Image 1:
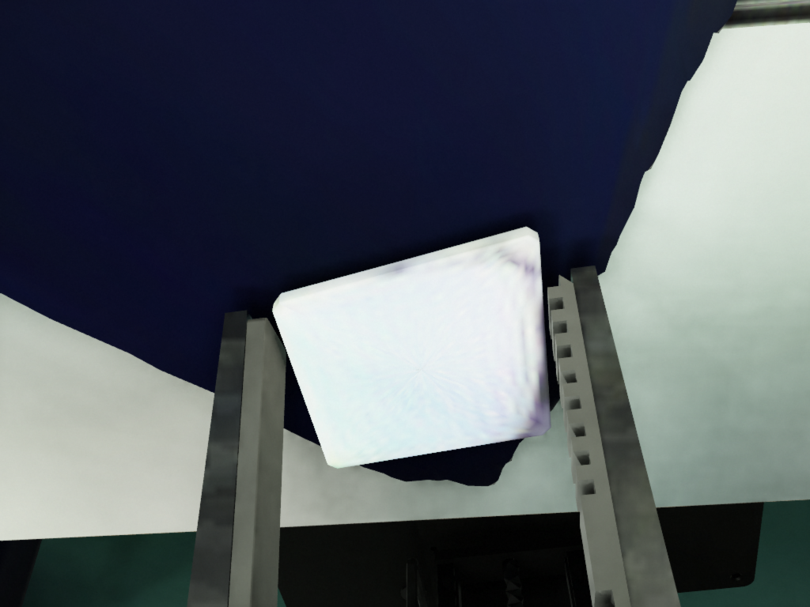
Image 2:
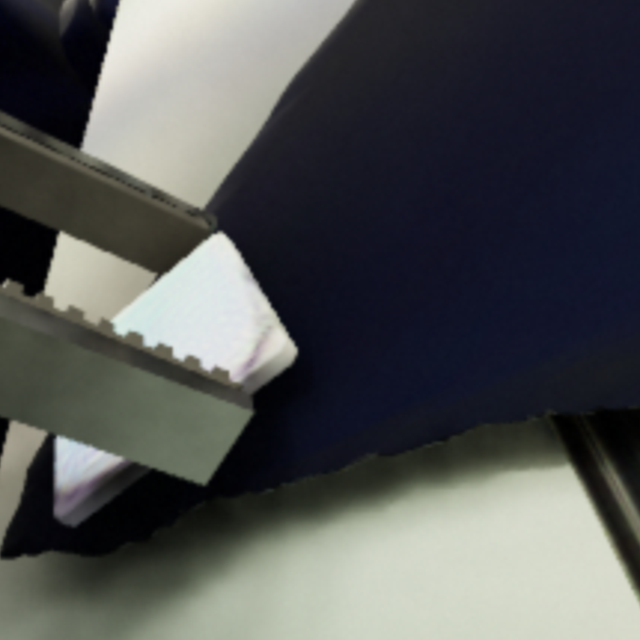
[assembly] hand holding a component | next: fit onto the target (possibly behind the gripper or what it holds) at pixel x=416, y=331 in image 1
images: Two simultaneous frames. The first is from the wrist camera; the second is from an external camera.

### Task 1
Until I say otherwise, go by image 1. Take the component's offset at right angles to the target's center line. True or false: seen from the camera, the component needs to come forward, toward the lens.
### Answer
True

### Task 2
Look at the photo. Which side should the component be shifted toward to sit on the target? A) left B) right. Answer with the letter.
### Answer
A

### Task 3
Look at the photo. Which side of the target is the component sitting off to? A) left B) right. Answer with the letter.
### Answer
B
